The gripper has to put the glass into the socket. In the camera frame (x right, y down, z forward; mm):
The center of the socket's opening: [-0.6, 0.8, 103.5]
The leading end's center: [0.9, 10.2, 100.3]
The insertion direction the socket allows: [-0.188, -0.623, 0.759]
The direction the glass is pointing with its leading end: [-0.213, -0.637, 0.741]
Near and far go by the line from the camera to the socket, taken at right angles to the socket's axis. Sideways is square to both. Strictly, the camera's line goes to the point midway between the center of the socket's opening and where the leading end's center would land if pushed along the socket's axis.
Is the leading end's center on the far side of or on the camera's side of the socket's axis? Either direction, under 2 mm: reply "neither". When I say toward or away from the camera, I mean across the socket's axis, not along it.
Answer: far side
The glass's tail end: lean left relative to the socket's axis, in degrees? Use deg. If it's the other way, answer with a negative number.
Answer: -1
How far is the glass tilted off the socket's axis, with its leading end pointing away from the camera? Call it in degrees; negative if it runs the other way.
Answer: -2
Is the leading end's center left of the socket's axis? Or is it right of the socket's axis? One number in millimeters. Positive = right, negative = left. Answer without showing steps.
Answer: -1.2
